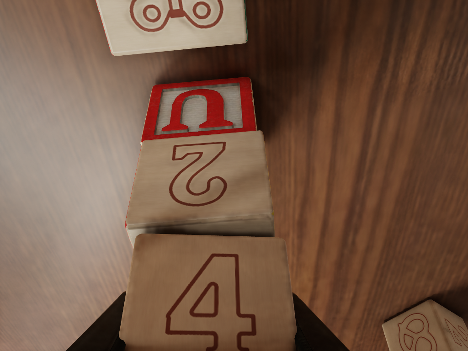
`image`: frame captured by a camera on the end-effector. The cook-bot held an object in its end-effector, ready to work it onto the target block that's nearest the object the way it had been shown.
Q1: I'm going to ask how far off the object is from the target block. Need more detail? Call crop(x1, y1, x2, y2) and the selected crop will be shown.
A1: crop(80, 91, 340, 351)
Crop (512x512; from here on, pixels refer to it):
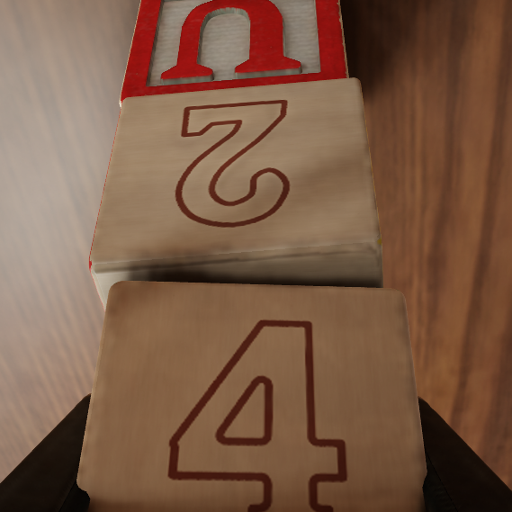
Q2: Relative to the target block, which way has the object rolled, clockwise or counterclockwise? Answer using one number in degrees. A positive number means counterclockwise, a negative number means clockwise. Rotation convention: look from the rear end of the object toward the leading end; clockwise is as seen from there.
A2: -9
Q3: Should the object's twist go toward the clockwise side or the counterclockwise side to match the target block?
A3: counterclockwise
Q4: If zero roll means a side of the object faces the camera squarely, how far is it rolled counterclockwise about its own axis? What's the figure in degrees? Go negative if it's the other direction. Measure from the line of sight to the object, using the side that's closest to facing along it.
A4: -1
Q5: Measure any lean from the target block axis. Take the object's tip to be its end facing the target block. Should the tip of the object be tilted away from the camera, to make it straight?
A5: Yes
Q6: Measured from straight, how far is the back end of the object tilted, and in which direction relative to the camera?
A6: 4°, away from the camera
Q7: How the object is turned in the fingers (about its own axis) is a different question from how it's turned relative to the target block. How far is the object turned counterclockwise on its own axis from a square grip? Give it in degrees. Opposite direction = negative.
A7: 0
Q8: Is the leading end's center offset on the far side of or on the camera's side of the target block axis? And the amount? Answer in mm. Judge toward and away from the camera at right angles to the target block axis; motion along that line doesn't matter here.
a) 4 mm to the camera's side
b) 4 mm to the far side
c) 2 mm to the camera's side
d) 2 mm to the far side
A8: d
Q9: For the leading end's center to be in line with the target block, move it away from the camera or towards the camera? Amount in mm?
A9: 2 mm towards
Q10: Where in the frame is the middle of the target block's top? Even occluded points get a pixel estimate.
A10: [251, 343]
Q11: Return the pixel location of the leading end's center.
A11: [254, 362]
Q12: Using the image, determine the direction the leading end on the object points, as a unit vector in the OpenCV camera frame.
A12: [-0.02, -0.71, 0.70]
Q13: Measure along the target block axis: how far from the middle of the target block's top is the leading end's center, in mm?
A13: 1 mm
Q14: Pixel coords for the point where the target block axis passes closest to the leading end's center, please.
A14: [251, 353]
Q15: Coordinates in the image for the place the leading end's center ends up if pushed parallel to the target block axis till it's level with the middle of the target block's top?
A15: [254, 352]
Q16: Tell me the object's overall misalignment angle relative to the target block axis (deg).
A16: 4
